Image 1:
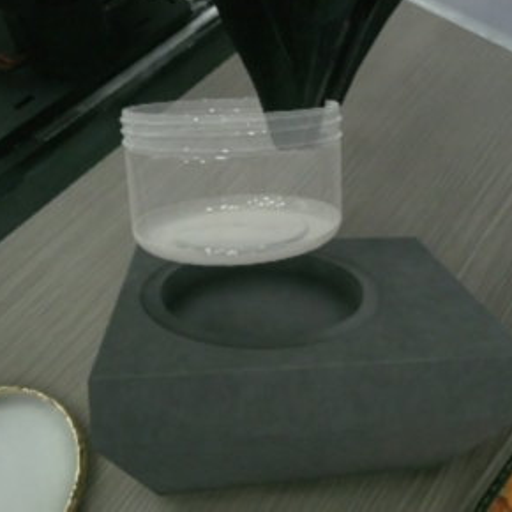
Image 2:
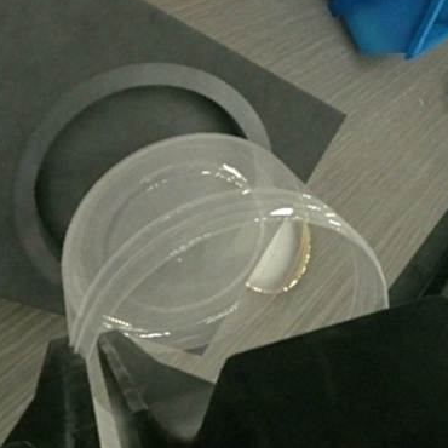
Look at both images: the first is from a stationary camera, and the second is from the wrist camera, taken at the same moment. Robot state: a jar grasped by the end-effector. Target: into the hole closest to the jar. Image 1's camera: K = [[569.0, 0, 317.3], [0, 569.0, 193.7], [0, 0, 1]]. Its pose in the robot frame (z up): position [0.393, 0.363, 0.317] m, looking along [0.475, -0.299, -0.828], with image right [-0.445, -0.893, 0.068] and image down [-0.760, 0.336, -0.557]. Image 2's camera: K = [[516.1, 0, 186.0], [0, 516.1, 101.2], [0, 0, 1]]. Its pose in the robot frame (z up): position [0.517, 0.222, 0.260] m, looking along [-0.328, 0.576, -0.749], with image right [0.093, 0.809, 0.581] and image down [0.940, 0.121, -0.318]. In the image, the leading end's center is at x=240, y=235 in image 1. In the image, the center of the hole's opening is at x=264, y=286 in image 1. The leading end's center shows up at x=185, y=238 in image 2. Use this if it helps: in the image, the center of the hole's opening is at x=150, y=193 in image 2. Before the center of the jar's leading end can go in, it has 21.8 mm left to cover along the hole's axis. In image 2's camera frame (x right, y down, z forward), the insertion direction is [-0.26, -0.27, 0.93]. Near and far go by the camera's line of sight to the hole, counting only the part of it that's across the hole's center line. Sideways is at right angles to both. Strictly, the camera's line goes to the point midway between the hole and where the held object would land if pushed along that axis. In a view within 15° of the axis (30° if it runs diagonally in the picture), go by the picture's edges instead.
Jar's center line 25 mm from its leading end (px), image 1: x=237, y=174
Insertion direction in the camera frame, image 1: [-0.05, 0.96, 0.27]
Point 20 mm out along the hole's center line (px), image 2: x=163, y=220
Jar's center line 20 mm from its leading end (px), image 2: x=204, y=277
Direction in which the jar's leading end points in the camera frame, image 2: [-0.29, -0.34, 0.89]
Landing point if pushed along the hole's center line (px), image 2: x=170, y=208
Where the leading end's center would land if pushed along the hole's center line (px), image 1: x=239, y=284
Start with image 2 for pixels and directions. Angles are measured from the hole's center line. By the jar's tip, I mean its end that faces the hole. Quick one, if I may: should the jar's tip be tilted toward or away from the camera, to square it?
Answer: Away
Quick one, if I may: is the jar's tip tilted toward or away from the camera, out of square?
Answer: Toward
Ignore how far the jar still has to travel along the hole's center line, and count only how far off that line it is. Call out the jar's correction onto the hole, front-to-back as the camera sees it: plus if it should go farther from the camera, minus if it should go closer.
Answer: -9.2 mm
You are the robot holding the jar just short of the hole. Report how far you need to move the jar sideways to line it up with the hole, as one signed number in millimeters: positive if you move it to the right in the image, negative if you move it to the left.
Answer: -4.1 mm
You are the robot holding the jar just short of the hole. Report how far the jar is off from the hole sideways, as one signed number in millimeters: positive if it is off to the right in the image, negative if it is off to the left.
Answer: +4.1 mm
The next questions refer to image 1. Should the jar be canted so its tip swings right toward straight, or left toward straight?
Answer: Left
